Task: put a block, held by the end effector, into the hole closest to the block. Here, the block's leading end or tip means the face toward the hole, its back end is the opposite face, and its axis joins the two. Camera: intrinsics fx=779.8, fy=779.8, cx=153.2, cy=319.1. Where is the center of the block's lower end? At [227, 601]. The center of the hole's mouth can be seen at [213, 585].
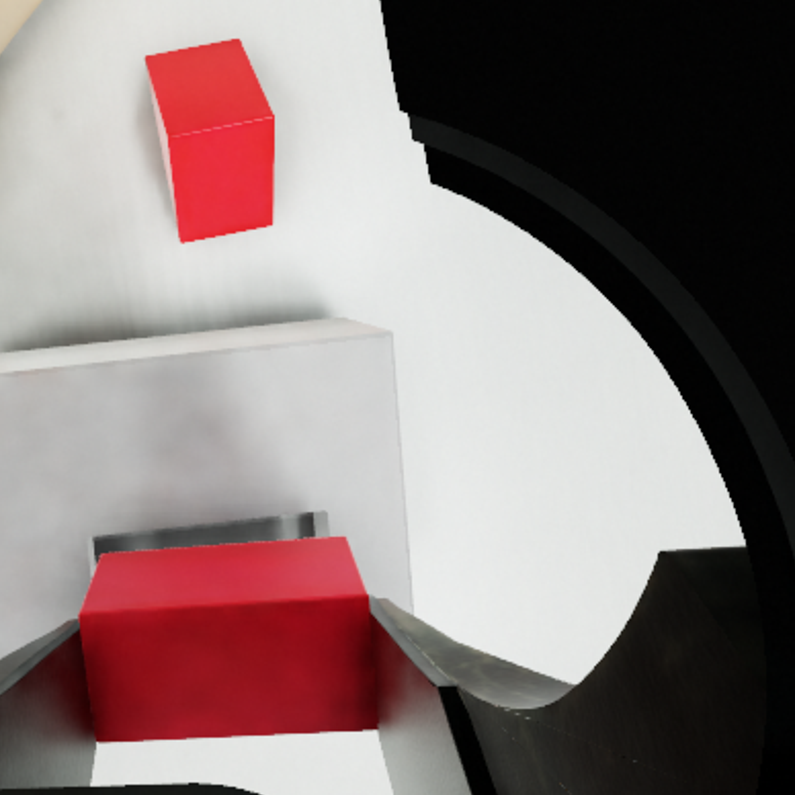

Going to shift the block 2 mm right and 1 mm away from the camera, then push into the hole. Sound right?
No. That move goes the wrong way. Swing the block's back end 8° right, pivoting on its leading end. Move the block 2 mm left and 1 mm away from the camera. Then push it straight in.
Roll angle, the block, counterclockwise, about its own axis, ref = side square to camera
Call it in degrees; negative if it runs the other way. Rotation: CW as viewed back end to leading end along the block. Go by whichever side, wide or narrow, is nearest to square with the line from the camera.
+6
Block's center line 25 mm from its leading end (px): [228, 671]
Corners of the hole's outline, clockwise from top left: [86, 537], [327, 510], [338, 631], [100, 659]
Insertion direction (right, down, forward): [-0.04, -0.08, 1.00]
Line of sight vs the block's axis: 27°
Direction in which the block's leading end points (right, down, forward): [0.09, -0.13, 0.99]
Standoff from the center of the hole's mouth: 12 mm
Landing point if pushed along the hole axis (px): [220, 576]
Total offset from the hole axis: 2 mm
